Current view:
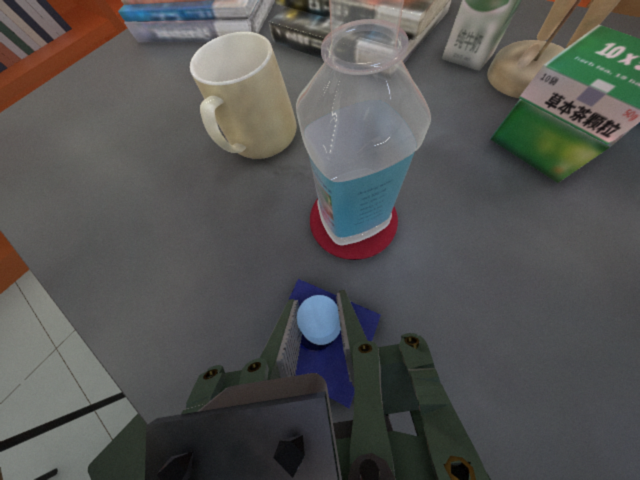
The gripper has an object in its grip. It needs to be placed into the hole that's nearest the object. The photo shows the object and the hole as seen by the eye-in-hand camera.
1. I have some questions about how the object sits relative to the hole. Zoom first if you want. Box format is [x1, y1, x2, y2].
[270, 280, 370, 380]
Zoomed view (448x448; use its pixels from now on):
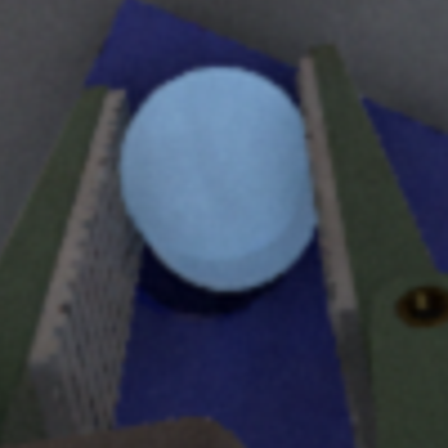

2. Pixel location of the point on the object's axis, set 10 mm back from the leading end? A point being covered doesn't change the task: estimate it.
[221, 174]

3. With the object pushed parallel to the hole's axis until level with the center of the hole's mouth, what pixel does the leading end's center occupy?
[234, 192]

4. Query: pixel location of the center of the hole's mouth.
[198, 206]

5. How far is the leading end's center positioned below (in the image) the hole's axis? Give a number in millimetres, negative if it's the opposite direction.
-2.4

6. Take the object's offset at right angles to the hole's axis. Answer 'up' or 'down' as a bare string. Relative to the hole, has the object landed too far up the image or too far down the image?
up

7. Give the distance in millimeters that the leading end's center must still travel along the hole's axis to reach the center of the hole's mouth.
Can't tell exactly when looking along the axis: probably 0 to 20 mm. A side view would help.

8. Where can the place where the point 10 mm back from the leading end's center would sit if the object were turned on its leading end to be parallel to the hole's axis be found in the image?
[224, 190]

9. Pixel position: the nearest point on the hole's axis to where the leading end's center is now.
[193, 206]

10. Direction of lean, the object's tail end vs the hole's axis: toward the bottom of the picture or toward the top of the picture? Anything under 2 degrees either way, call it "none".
up

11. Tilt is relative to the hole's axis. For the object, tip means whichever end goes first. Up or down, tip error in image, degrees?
Down 14°

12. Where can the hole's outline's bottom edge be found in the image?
[197, 322]

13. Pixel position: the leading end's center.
[230, 191]

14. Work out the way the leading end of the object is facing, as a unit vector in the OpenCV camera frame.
[0.15, 0.58, 0.80]

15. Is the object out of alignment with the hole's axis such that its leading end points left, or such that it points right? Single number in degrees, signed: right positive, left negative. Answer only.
+2
